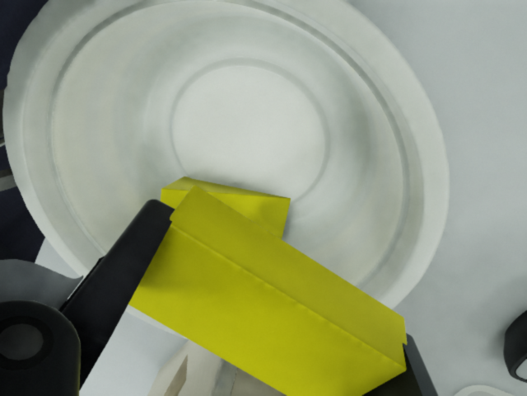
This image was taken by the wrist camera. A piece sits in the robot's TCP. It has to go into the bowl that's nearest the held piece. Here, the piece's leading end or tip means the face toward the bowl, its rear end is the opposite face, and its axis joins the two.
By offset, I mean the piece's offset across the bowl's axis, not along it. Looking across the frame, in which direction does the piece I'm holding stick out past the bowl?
To the right.
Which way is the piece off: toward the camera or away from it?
Toward the camera, 14.5 mm.
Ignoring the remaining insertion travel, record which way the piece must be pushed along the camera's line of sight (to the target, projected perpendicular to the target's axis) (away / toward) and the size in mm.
Away, 14.5 mm
